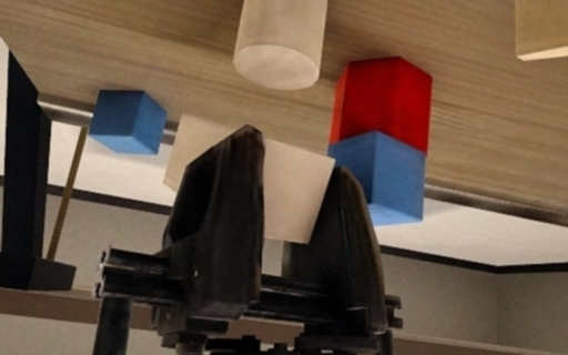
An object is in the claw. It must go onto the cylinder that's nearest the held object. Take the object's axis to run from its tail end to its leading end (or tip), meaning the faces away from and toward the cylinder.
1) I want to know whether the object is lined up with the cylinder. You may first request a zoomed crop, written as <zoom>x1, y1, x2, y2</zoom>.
<zoom>110, 0, 350, 240</zoom>
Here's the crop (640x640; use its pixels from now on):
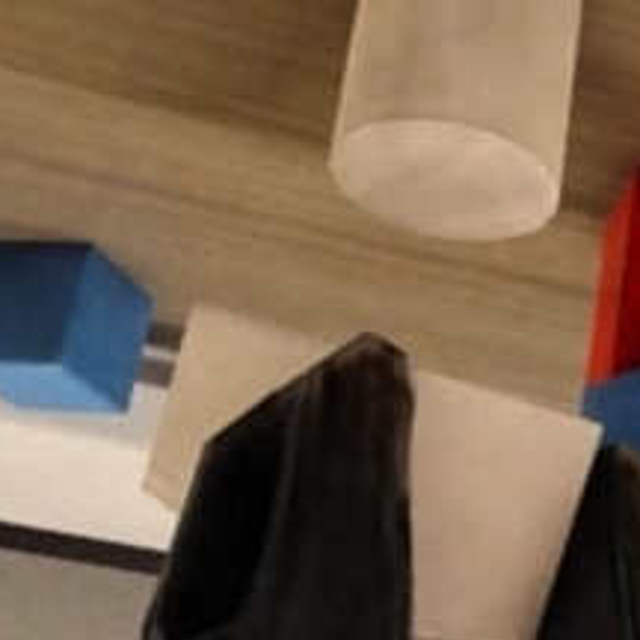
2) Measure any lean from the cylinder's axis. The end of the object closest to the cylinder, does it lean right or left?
It leans right.
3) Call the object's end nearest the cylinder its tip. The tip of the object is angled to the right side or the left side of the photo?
It is angled to the right side.
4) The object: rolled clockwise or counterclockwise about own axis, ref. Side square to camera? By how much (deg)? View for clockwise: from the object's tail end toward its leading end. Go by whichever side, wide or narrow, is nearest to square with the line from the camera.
31° clockwise
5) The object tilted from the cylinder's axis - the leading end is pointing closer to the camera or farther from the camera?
Closer
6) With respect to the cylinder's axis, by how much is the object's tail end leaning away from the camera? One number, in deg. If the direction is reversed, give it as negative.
20
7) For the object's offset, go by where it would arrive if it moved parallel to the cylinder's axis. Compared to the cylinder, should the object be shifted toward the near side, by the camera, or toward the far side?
Toward the near side, 13 mm.
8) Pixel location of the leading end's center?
(379,356)
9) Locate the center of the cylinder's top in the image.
(444,188)
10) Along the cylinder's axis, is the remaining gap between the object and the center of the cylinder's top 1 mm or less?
No
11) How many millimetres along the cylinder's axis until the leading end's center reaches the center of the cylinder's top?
19 mm
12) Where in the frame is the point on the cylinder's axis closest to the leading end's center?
(423,327)
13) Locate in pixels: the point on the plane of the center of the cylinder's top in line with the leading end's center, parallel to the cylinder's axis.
(399,226)
